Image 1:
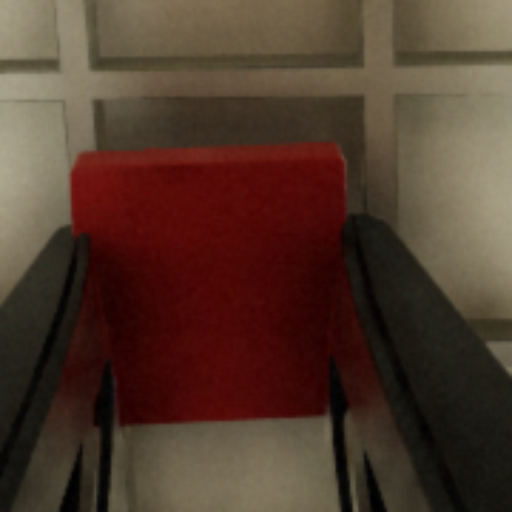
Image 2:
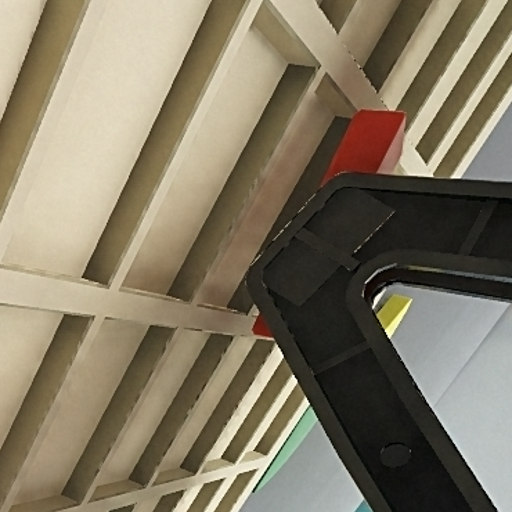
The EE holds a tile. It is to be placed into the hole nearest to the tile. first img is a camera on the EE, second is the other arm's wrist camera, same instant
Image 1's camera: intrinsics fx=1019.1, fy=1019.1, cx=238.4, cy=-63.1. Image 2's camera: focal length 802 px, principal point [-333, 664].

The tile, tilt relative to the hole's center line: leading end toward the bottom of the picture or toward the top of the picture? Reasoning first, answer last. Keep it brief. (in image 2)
Leading end at [306, 238]
10 mm back along its center line: [395, 249]
If it were straight, that would be at [389, 257]
The difference has a component of 9.4 px toward the top of the picture
At about 9.97 px/mm, that's 9.4 / 9.97 = 0.9 mm
Its back end leans asin(0.9 / 10) = 5° that way, so its leading end points toward the bottom of the picture
Answer: down

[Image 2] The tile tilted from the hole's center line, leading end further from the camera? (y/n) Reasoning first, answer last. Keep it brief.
Leading end at [306, 238]
10 mm back along its center line: [395, 249]
If it were straight, that would be at [389, 257]
The difference has a component of 1.9 px further from the camera
At about 1.45 px/mm, that's 1.9 / 1.45 = 1.3 mm
Its back end leans asin(1.3 / 10) = 7° that way, so its leading end points nearer to the camera
Answer: no

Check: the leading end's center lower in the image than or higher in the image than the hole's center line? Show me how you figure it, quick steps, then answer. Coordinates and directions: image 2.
Leading end at [306, 238], hole at [280, 210]
Gap along the axis ≈ 5.2 mm
Pushed straight in, it lands at [266, 228]
Its miss has a component of 21.4 px toward the bottom of the picture
Scale that way ≈ 9.1 px/mm
Offset = 21.4 / 9.1 = 2.4 mm
Answer: lower
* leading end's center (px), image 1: [211, 271]
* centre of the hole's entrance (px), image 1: [233, 221]
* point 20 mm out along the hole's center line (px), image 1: [211, 342]
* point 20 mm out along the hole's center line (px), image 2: [448, 247]
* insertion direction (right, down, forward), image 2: [-0.65, -0.54, 0.54]
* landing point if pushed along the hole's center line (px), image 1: [217, 243]

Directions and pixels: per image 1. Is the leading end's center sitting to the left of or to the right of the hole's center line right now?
left
